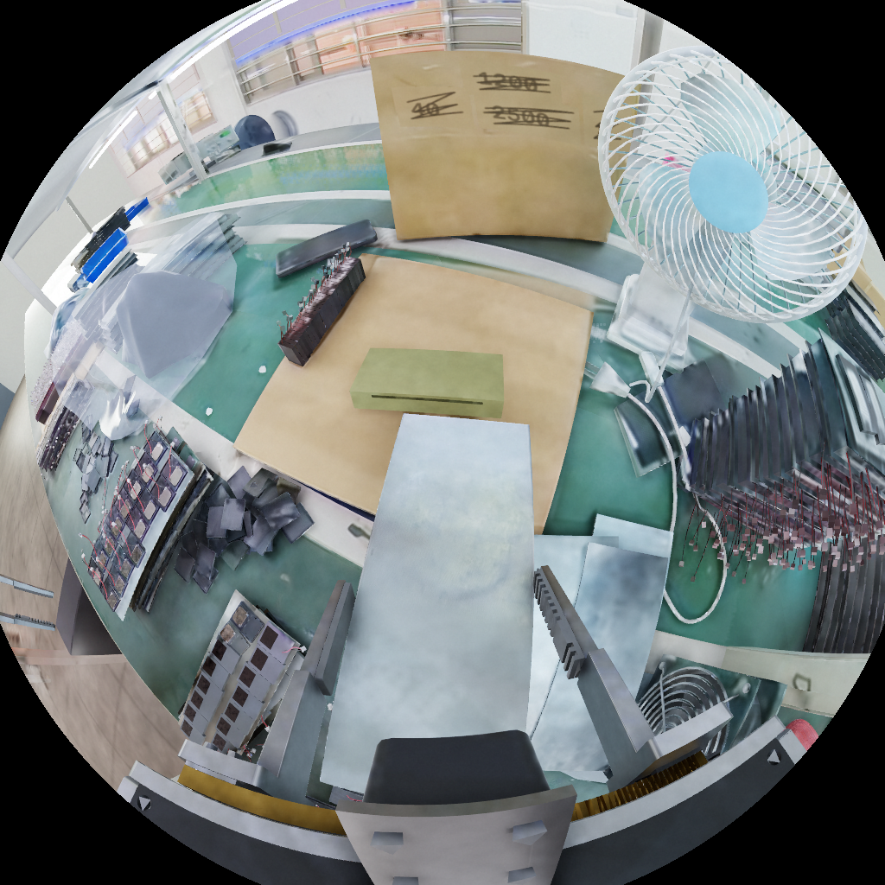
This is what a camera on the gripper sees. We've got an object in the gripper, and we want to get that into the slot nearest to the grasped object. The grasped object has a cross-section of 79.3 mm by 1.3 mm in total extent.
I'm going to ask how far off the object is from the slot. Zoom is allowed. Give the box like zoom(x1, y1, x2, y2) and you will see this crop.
zoom(220, 300, 690, 770)
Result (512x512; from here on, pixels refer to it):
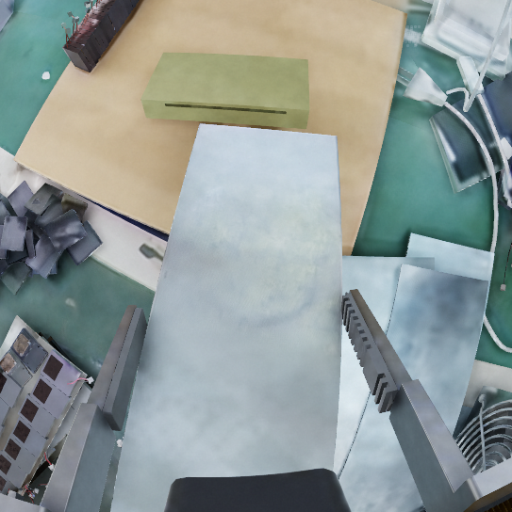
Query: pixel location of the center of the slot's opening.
[224, 108]
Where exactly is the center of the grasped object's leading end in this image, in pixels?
[268, 130]
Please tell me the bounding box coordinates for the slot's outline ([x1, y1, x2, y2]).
[164, 103, 286, 114]
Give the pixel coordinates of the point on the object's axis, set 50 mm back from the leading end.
[260, 204]
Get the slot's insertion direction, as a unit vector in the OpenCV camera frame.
[0.12, -0.76, 0.63]
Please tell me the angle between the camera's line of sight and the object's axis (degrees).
46°
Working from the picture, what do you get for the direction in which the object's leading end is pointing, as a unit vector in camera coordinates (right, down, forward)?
[0.12, -0.76, 0.64]
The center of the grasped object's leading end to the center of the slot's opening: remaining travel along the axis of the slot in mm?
27.3 mm
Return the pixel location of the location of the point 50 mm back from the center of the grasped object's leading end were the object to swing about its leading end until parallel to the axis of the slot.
[260, 204]
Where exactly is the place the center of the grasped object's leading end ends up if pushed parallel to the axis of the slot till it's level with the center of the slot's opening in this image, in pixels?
[271, 98]
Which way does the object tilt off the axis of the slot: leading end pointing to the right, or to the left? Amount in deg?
0°
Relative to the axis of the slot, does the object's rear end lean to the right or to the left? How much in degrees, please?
0°
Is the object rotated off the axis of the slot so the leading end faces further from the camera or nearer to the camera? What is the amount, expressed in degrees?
0°
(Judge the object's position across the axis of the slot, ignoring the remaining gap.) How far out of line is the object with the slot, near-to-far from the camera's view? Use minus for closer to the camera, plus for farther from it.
-14.7 mm
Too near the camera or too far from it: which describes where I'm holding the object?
Too near the camera.
